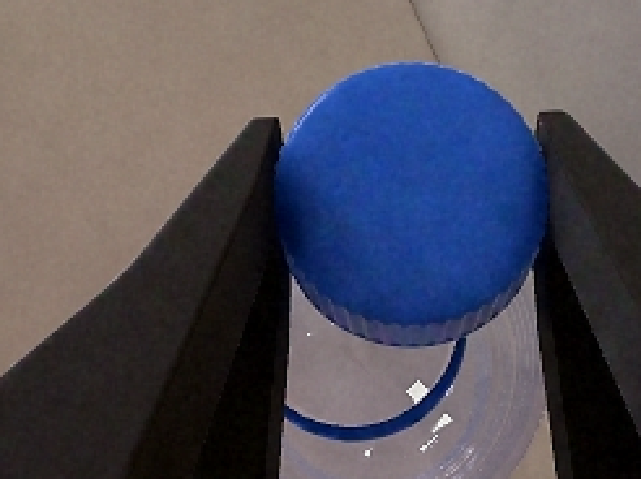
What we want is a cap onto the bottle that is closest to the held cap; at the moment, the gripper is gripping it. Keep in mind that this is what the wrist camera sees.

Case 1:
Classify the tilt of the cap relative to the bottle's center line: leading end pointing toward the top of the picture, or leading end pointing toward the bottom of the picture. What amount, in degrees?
3° down
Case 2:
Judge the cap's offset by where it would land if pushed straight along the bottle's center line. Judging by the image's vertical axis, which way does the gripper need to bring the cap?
Down
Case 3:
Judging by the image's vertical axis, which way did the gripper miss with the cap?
Up
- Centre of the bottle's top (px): (351, 316)
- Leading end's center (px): (410, 220)
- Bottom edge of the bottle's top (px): (350, 427)
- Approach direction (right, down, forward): [-0.02, 0.21, 0.98]
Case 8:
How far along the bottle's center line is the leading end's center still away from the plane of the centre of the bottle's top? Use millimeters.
Can't tell exactly when looking along the axis: about 0 to 11 mm. A look from the side would help.
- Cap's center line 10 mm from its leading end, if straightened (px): (412, 199)
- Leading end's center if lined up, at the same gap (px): (349, 310)
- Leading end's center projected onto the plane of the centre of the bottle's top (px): (409, 231)
